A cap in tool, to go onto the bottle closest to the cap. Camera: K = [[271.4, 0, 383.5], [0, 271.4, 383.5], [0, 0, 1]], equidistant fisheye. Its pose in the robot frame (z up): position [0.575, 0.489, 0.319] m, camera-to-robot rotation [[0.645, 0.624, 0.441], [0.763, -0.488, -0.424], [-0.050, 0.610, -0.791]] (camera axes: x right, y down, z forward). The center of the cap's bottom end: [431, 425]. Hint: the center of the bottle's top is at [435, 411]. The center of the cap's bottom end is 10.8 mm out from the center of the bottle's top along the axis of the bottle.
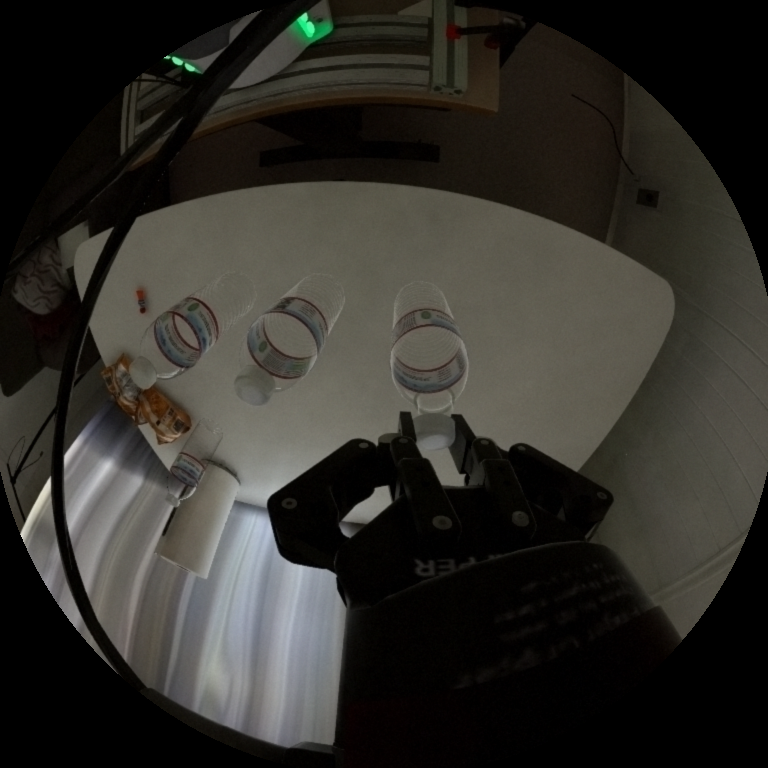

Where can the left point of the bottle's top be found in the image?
[418, 413]
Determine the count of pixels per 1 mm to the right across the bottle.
1.6
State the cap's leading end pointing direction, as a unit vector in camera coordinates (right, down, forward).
[0.05, -0.78, 0.62]
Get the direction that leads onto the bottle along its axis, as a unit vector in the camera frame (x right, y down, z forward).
[0.05, -0.61, 0.79]
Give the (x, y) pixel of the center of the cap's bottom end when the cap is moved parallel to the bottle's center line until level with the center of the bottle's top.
[430, 412]
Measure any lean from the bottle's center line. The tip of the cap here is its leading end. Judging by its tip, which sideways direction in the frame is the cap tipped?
Right
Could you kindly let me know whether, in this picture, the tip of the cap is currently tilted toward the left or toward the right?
The tip is tilted toward the right.
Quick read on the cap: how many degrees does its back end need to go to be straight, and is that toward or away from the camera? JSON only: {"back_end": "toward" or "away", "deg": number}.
{"back_end": "toward", "deg": 13}
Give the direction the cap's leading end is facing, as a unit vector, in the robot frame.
[-0.18, 0.16, -0.97]
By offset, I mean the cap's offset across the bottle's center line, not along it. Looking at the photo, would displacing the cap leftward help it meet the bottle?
No
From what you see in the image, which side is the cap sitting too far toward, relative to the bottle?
The left
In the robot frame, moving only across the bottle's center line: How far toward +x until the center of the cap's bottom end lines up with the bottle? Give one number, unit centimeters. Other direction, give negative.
+0.11
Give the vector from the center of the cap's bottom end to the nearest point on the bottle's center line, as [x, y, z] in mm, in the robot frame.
[1.1, 3.6, 0.0]
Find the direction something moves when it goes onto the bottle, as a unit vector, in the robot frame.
[0.00, 0.00, -1.00]
